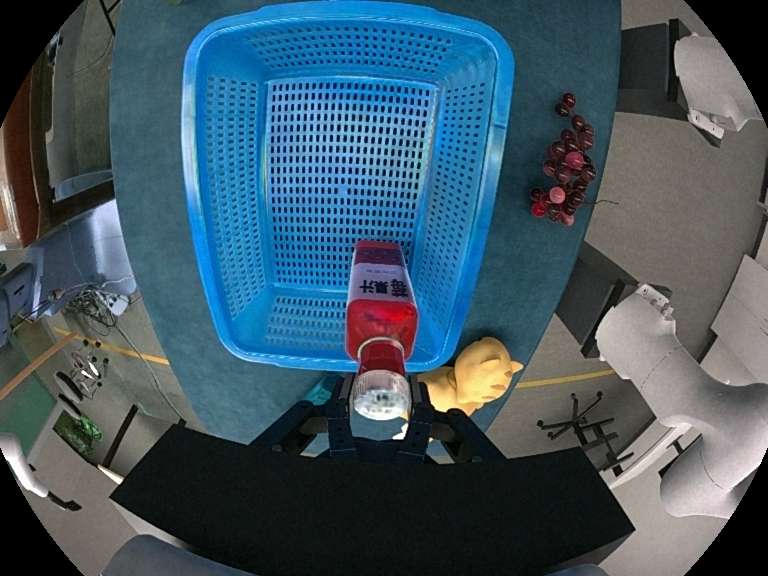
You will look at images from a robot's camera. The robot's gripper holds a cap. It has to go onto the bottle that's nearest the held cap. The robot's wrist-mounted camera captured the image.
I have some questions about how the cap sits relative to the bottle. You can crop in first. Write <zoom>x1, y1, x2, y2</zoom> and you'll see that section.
<zoom>340, 340, 440, 440</zoom>
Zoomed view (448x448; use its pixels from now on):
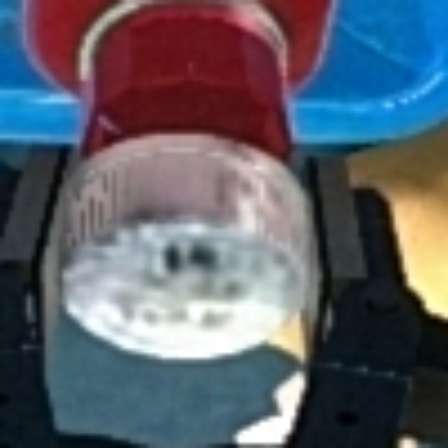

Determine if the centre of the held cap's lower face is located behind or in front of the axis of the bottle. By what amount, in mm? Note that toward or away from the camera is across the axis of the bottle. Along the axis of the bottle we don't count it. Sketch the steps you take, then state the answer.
Leading end at [184, 214], bottle at [187, 149]
Gap along the axis ≈ 3.2 mm
Pushed straight on, it lands at [184, 199]
Its miss has a component of 49.6 px away from the viewer
Scale that way ≈ 3.96 px/mm
Offset = 49.6 / 3.96 = 12.5 mm
Answer: behind, 12.5 mm

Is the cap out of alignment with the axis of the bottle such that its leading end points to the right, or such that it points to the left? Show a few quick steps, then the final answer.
Leading end at [184, 214]
10 mm back along its center line: [182, 262]
If it were straight, that would be at [187, 262]
The difference has a component of 4.2 px to the left
At about 6.33 px/mm, that's 4.2 / 6.33 = 0.7 mm
Its back end leans asin(0.7 / 10) = 4° that way, so its leading end points to the right
Answer: right

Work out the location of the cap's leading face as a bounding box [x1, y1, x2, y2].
[63, 133, 307, 283]

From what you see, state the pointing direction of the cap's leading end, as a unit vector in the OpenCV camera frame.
[0.03, -0.53, 0.85]
